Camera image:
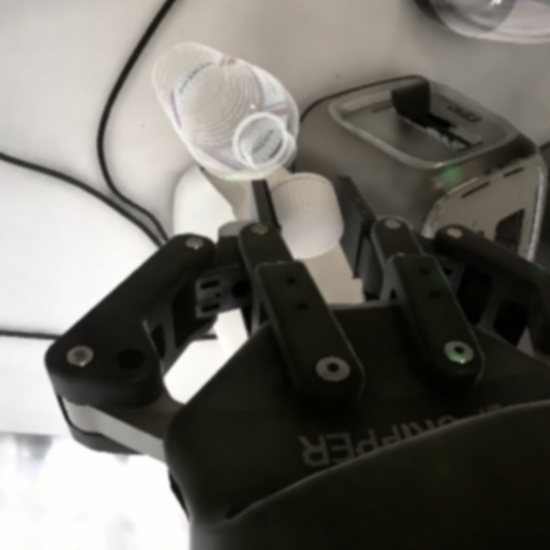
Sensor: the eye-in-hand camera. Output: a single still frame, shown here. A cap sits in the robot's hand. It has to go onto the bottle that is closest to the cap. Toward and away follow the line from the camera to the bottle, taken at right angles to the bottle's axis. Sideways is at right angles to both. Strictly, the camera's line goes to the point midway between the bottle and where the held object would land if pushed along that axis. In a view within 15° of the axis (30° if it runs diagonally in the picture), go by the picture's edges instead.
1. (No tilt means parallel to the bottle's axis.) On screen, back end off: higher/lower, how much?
Lower, 22.7°
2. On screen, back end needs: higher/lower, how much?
Higher, 22.7°
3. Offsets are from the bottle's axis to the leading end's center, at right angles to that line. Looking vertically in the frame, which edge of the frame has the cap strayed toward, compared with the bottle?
The bottom edge
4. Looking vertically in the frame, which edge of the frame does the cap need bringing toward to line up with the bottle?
The top edge
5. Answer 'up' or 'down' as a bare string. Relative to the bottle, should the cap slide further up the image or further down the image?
up
